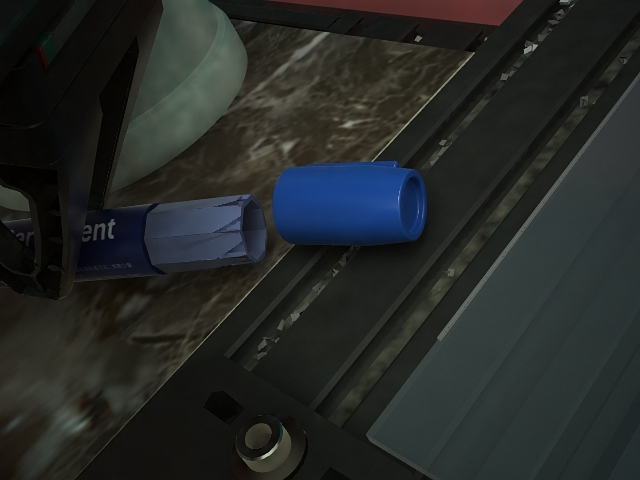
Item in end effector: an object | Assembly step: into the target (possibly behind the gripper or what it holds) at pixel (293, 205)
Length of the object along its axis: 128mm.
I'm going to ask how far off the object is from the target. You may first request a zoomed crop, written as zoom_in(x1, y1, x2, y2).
zoom_in(70, 0, 440, 370)
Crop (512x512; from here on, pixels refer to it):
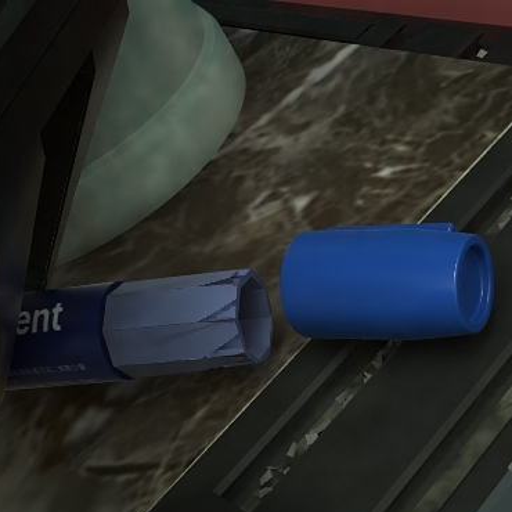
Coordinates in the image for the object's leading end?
(255, 317)
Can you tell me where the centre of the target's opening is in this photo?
(308, 284)
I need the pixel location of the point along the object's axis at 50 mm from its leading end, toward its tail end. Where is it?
(31, 339)
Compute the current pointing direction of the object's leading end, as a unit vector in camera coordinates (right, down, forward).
[0.95, -0.09, -0.31]
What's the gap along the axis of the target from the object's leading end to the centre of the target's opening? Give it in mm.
6 mm
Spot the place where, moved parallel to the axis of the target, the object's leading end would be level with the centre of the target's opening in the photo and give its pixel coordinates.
(280, 317)
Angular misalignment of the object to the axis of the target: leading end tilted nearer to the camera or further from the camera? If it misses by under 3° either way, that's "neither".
further
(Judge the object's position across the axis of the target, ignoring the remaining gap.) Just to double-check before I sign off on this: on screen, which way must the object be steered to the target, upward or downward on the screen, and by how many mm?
Upward, 6 mm
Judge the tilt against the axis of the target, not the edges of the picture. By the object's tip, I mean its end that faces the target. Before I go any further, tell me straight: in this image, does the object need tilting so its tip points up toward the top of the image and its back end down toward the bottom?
No
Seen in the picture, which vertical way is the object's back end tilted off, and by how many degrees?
Down, 6°
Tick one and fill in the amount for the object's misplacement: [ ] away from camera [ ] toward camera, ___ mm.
Toward camera, 10 mm
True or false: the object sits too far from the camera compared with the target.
False
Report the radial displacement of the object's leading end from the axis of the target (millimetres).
12 mm
